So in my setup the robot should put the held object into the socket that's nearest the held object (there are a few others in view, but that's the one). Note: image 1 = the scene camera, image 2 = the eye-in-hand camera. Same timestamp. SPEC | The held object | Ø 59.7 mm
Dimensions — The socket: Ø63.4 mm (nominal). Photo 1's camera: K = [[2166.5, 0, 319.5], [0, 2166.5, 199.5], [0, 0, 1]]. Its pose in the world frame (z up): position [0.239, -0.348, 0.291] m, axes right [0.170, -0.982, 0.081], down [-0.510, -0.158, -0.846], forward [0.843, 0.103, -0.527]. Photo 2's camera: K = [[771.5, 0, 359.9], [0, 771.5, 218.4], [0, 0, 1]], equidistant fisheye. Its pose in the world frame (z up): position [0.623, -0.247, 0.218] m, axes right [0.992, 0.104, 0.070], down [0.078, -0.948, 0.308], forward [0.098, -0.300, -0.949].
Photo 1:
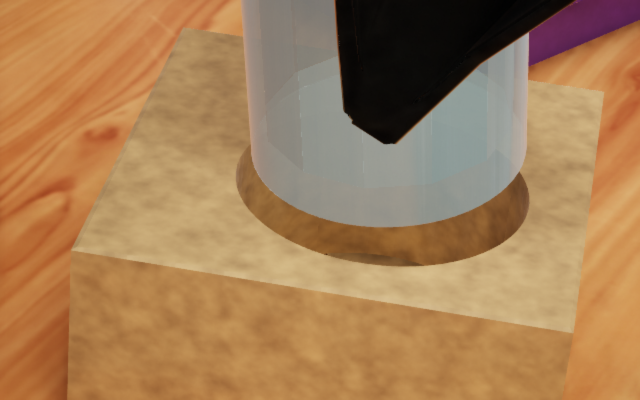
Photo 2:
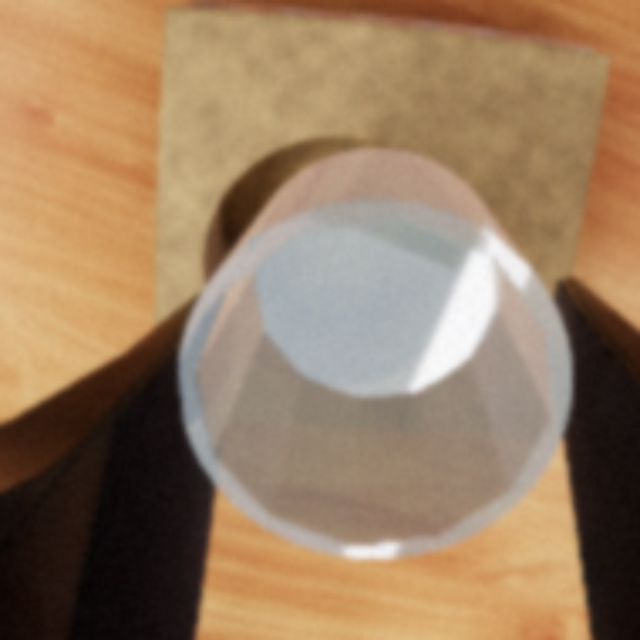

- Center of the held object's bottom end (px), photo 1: (388,144)
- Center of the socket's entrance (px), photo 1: (382,184)
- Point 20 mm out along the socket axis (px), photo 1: (391,103)
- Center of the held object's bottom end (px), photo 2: (375,277)
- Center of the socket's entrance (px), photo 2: (337,269)
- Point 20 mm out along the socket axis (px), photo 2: (341,304)
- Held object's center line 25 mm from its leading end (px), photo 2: (375,312)
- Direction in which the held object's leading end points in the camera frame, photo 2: [0.02, -0.20, 0.98]
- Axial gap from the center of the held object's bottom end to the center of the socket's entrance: 5 mm
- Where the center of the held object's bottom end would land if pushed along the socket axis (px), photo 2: (373,269)
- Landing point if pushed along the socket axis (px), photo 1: (386,164)
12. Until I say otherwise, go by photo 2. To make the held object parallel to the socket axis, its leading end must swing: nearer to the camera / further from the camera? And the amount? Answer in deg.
Nearer, 7 degrees
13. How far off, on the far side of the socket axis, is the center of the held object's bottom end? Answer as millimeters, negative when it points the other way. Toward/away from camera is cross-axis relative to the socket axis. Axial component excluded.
2
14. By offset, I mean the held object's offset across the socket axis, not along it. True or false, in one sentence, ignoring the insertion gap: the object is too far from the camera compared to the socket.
True, it is too far from the camera.
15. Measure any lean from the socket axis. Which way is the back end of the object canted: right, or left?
It's canted left.
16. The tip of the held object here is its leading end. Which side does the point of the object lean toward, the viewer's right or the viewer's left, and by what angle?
The viewer's right, 4°
